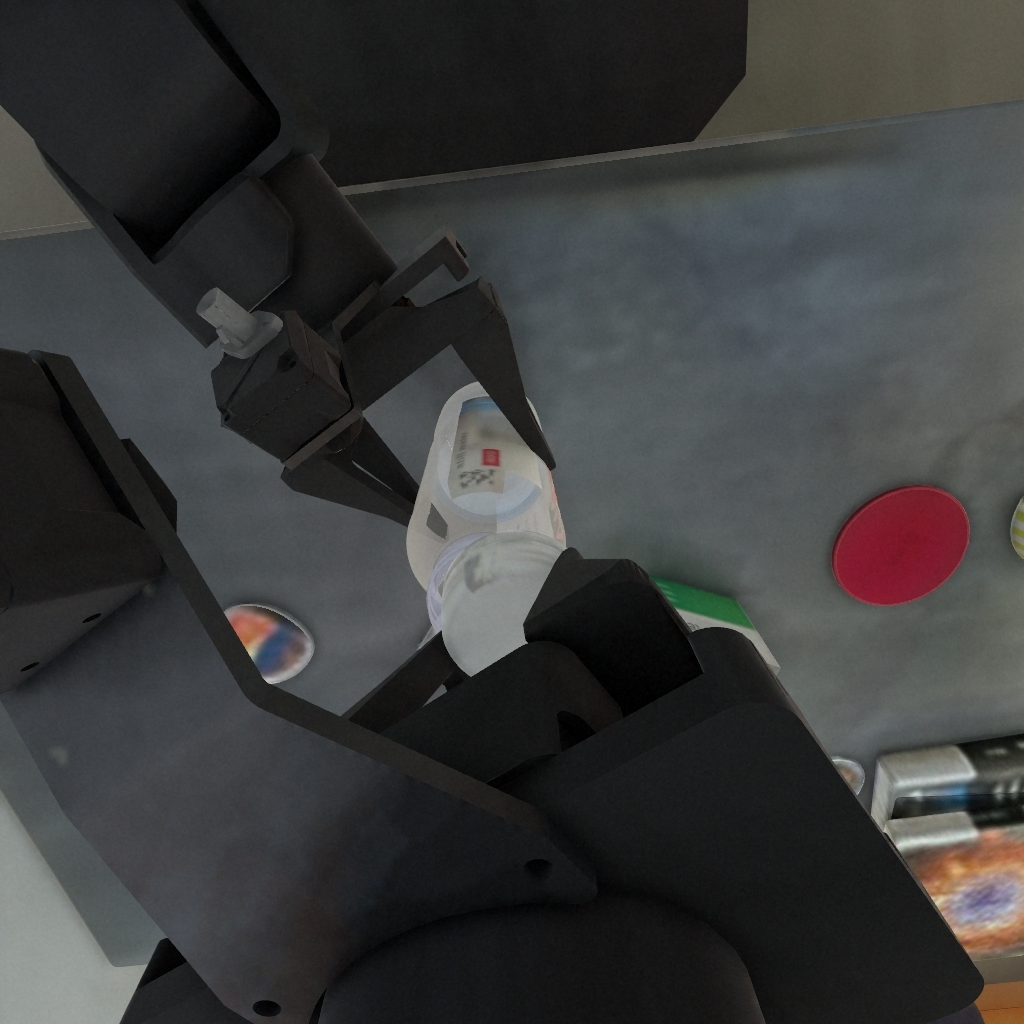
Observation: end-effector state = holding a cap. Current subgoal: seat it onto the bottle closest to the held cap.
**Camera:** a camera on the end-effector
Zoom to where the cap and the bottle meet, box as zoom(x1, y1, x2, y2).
zoom(380, 420, 650, 690)
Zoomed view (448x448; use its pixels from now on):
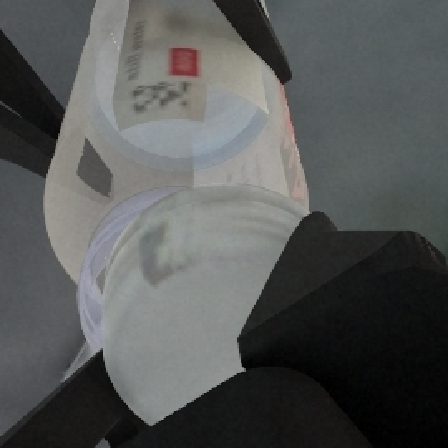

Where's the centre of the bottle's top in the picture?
(175, 315)

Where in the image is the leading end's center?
(224, 286)

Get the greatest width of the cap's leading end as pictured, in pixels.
239

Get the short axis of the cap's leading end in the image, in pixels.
203

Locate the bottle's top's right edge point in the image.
(271, 312)

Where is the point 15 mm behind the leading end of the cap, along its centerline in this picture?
(226, 335)

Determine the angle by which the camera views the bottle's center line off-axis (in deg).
33

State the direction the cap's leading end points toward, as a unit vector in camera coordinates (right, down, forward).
[-0.02, -0.41, 0.91]

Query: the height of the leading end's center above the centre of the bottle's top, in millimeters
4.0

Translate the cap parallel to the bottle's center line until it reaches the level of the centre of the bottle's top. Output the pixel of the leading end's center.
(223, 274)

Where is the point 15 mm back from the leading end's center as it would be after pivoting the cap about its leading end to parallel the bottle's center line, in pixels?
(227, 335)

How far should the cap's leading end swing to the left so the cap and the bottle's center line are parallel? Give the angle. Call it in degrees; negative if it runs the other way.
0

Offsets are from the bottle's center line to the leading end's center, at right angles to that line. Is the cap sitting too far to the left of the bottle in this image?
No

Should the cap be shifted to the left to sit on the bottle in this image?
Yes

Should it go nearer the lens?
No

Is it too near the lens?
Yes
